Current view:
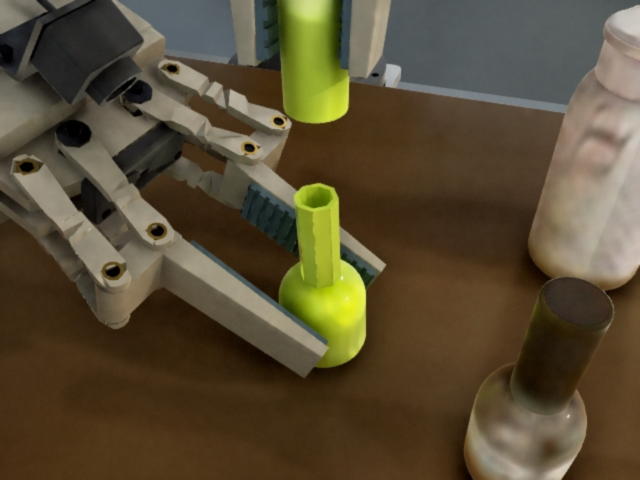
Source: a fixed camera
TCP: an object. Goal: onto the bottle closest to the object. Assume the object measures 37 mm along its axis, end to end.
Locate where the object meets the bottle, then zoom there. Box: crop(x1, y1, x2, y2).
crop(170, 0, 490, 320)
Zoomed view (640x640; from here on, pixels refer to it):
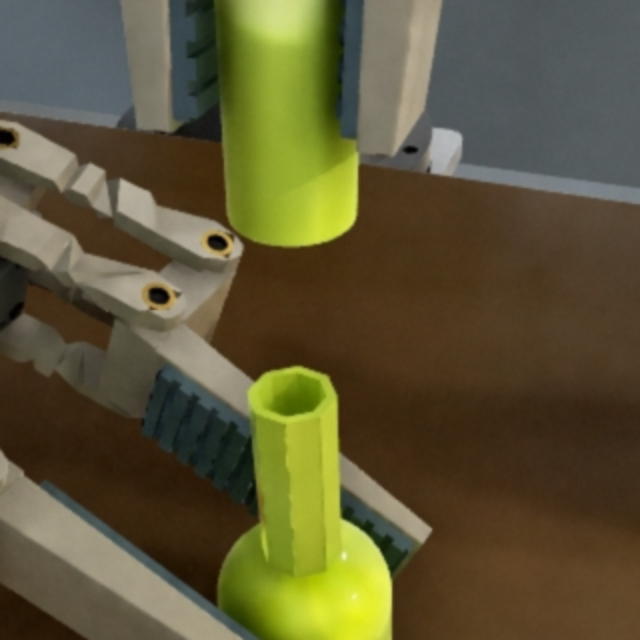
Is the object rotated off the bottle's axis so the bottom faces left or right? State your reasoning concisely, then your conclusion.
Bottom at (292, 218)
20 mm back along its center line: (290, 63)
If it were straight, that would be at (284, 68)
The difference has a component of 5.4 px right
At about 8.47 px/mm, that's 5.4 / 8.47 = 0.6 mm
Its tail end leans asin(0.6 / 20) = 2° that way, so its bottom points left
Answer: left
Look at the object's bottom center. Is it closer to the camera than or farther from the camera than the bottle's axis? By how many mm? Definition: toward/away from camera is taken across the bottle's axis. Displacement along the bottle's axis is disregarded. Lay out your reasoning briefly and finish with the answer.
Bottom at (292, 218), bottle at (291, 393)
Gap along the axis ≈ 25.9 mm
Pushed straight on, it lands at (299, 376)
Its miss has a component of 16.9 px farther from the camera
Scale that way ≈ 4.33 px/mm
Offset = 16.9 / 4.33 = 3.9 mm
Answer: farther, 3.9 mm
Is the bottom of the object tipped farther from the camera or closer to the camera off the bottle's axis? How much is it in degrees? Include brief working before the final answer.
If it were straight, the object would be seen about 60° from end-on
It's seen about 64° from end-on
Its tail end leans 64 - 60 = 4° farther from the camera, so its bottom points closer to the camera
Answer: closer, 4°
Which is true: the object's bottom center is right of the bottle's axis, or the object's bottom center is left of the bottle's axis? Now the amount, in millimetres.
right, 1.2 mm
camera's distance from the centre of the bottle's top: 16.2 cm
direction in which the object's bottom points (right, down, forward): [0.01, 0.77, 0.64]
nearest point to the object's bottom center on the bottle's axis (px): (283, 235)
